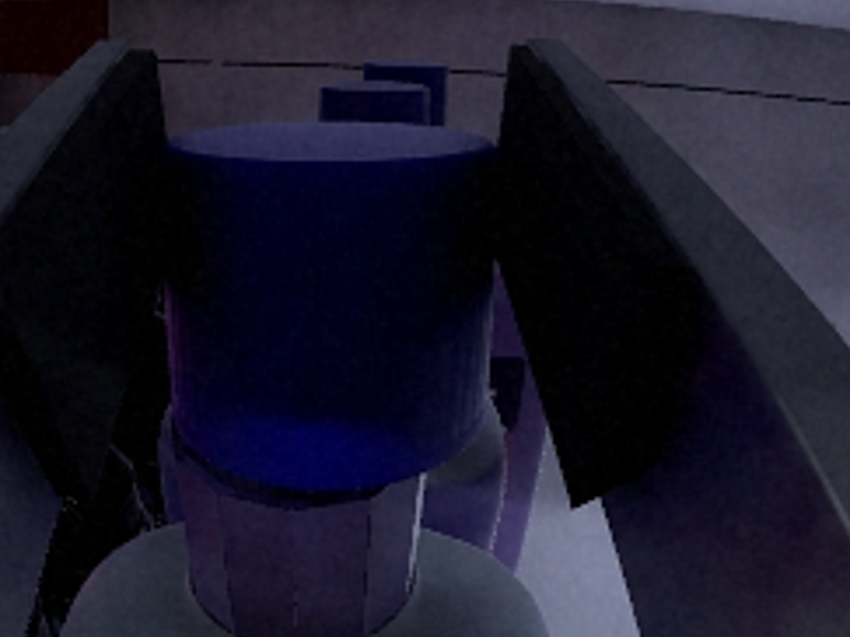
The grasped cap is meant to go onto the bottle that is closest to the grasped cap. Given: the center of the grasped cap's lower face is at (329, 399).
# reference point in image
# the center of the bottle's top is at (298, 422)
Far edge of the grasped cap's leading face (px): (326, 336)
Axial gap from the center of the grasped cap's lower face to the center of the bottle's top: 3.2 mm
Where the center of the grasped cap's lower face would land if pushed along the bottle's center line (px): (329, 419)

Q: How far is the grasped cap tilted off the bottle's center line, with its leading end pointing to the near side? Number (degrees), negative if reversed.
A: 5

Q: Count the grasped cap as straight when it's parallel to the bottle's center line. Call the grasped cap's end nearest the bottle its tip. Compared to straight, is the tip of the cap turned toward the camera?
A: Yes
